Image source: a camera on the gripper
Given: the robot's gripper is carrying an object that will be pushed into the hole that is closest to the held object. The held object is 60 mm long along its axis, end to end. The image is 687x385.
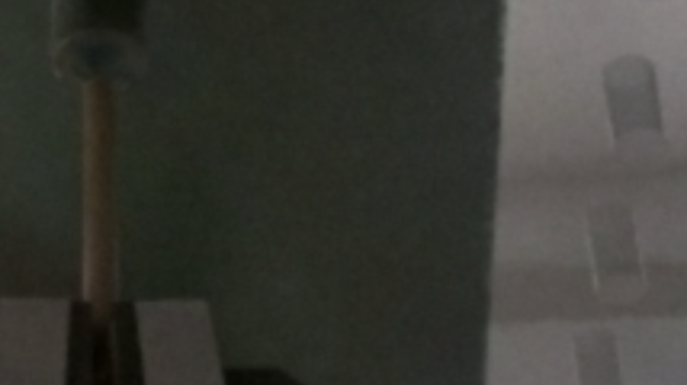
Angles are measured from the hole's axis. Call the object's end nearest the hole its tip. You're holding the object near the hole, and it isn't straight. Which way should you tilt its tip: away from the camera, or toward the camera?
toward

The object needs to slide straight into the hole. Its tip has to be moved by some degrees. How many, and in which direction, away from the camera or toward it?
13.0 degrees, toward the camera.
